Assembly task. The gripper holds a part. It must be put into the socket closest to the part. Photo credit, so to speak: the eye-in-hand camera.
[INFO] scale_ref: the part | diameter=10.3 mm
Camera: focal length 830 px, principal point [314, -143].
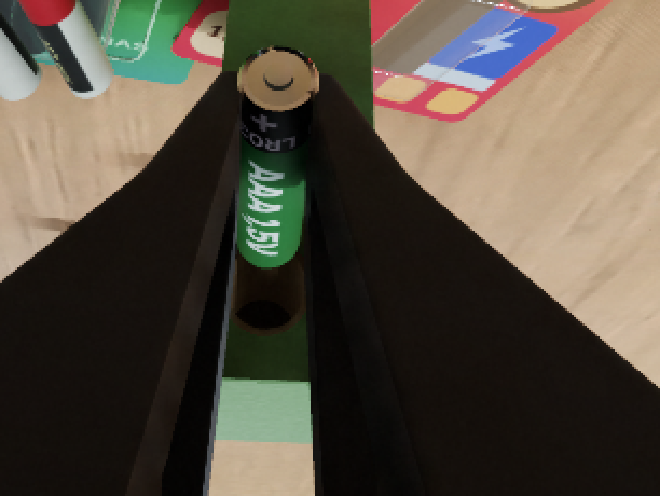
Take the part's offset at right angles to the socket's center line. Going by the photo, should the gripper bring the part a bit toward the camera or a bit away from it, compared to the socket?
A bit toward the camera, 6 mm.

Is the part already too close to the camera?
No

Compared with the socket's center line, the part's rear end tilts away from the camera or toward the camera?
away

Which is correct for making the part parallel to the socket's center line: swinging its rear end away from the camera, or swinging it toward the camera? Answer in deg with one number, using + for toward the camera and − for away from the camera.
4

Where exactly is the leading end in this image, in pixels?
[268, 236]

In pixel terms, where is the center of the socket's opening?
[266, 285]

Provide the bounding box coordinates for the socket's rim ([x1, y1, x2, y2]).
[226, 244, 306, 329]

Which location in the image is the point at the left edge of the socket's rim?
[226, 282]

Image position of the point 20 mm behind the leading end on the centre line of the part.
[272, 172]

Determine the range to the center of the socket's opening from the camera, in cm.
14.6 cm

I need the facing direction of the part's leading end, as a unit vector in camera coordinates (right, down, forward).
[-0.07, 0.76, 0.65]

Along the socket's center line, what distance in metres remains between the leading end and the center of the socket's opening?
0.002 m

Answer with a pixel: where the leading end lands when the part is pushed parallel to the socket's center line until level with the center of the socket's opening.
[267, 242]

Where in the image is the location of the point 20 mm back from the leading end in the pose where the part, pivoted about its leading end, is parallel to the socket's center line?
[272, 181]

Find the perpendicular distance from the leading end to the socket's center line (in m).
0.006
